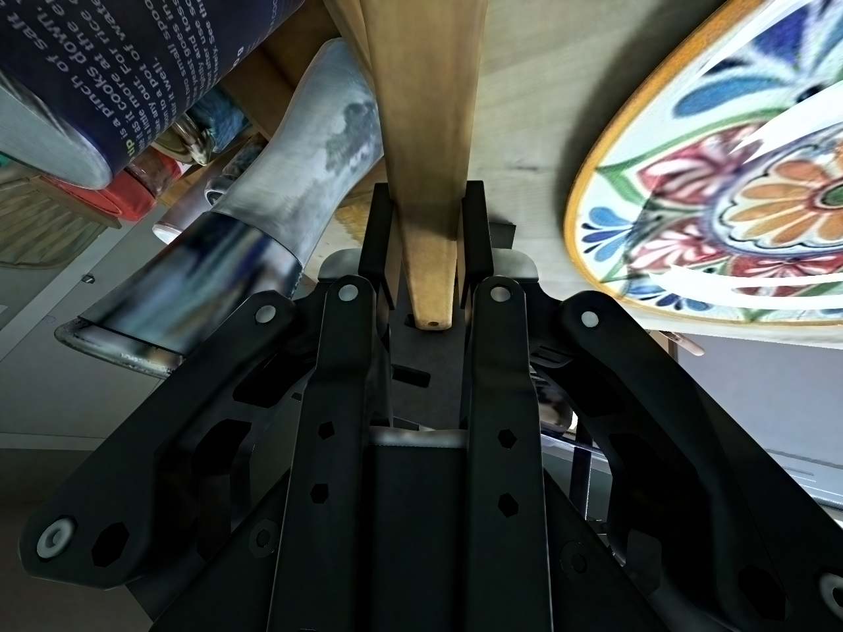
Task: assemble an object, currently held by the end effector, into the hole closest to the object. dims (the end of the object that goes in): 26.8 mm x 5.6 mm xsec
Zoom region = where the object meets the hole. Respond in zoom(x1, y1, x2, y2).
zoom(380, 250, 500, 370)
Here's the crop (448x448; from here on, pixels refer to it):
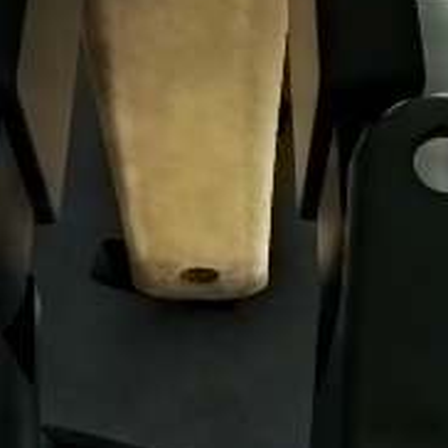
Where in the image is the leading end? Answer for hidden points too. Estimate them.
(200, 287)
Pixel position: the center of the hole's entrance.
(166, 273)
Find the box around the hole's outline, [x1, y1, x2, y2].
[87, 235, 246, 314]
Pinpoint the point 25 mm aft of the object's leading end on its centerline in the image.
(199, 242)
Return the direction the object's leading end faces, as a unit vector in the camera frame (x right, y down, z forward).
[0.05, 0.37, 0.93]
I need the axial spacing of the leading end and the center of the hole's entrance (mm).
2.2 mm
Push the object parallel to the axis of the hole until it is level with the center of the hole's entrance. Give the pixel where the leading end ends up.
(201, 291)
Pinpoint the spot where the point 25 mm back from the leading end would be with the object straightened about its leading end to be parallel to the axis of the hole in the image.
(187, 235)
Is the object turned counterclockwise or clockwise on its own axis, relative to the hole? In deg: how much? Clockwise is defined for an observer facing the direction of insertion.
counterclockwise, 16 deg
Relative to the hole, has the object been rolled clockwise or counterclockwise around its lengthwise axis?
counterclockwise
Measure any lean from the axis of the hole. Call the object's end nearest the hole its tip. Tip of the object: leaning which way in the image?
Left
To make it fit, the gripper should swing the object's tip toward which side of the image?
Right
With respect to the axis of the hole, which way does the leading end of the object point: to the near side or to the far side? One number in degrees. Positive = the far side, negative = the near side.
+5
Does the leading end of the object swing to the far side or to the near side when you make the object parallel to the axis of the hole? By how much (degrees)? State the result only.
near side, 5 deg
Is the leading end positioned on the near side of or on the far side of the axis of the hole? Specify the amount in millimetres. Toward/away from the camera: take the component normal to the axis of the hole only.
near side, 6.1 mm
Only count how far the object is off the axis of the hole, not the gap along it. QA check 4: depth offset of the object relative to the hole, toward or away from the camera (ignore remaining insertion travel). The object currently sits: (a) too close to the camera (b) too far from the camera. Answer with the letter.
a
